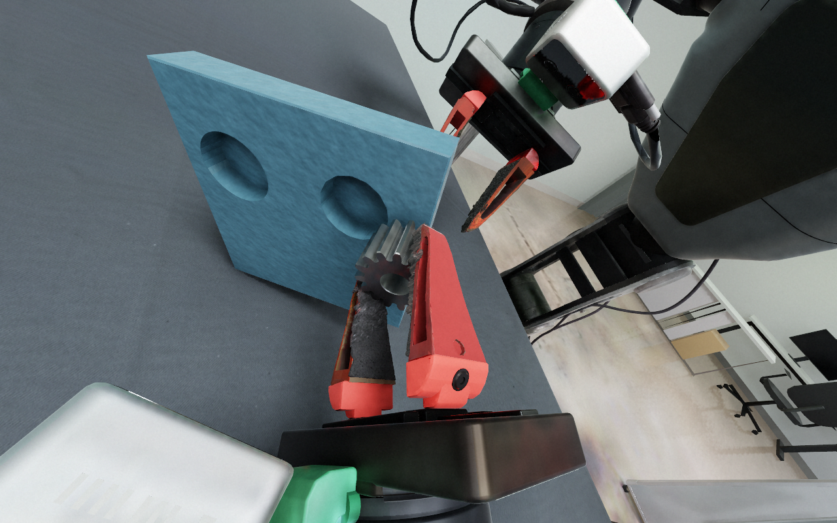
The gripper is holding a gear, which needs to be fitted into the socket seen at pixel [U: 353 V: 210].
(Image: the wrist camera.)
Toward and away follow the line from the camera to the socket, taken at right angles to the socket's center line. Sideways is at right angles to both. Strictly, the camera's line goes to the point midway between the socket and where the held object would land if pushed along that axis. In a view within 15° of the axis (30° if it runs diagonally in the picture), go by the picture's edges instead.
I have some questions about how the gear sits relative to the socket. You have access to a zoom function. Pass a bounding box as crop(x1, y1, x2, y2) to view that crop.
crop(240, 40, 590, 390)
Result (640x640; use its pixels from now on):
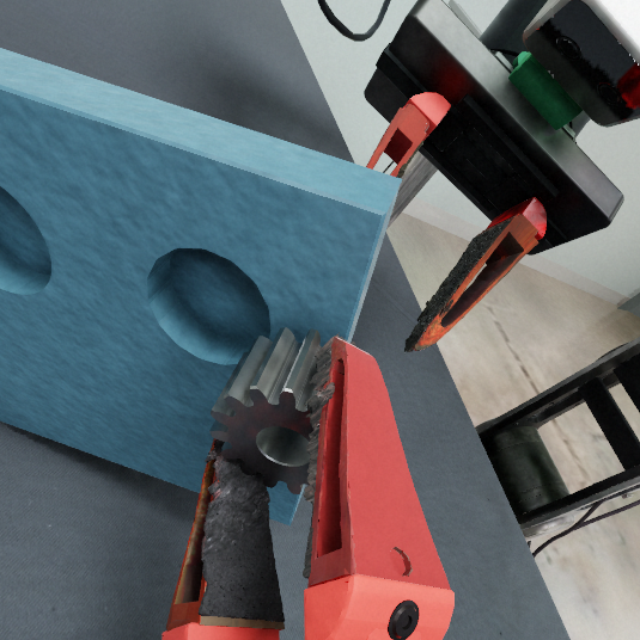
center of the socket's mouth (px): (208, 311)
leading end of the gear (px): (308, 384)
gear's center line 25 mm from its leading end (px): (284, 446)
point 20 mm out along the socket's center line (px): (178, 346)
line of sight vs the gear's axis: 44°
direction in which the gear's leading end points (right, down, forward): [0.22, -0.68, 0.70]
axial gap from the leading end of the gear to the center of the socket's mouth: 15.6 mm
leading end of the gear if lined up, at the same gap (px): (185, 337)
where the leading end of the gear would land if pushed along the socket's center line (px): (322, 355)
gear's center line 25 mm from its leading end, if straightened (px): (281, 443)
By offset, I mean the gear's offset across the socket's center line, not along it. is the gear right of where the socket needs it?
yes
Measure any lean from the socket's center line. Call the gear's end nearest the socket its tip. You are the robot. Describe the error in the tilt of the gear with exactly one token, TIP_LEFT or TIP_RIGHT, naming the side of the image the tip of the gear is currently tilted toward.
TIP_LEFT
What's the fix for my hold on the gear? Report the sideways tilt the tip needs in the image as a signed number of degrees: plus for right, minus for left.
3°
